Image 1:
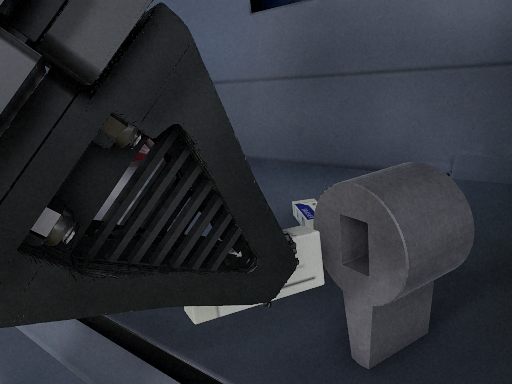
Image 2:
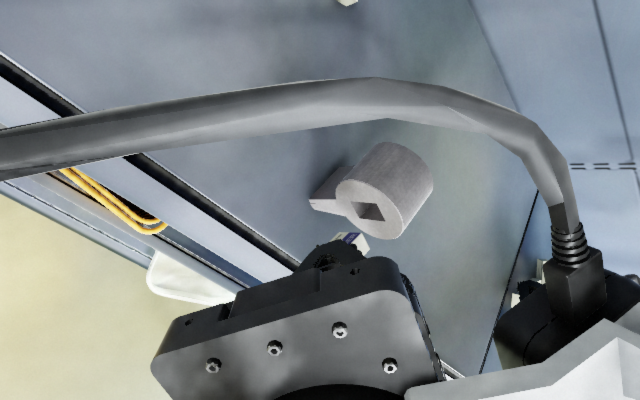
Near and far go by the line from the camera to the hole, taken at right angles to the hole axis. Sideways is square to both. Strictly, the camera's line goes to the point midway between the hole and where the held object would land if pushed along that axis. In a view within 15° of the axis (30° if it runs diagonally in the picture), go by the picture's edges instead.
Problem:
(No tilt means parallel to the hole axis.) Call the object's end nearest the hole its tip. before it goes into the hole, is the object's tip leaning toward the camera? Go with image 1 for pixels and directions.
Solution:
yes
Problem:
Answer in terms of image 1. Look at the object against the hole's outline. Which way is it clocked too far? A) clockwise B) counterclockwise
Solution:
B
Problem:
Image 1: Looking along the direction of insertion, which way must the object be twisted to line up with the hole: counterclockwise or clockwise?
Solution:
clockwise
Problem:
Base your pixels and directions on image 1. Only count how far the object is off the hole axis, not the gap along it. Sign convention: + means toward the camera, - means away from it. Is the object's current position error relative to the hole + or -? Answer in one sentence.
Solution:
The error is +.
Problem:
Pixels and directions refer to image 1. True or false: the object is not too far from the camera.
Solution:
True
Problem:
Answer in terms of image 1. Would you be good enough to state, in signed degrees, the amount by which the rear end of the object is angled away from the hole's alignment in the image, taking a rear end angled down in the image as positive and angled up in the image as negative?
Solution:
-5.4°
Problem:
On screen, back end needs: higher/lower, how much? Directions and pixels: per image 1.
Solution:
Lower, 5.4°
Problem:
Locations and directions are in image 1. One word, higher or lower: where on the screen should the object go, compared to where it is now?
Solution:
lower
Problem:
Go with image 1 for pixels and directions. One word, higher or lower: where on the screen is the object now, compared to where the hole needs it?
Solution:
higher
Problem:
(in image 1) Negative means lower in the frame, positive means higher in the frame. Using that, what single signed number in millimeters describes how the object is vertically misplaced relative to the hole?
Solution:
+2.2 mm
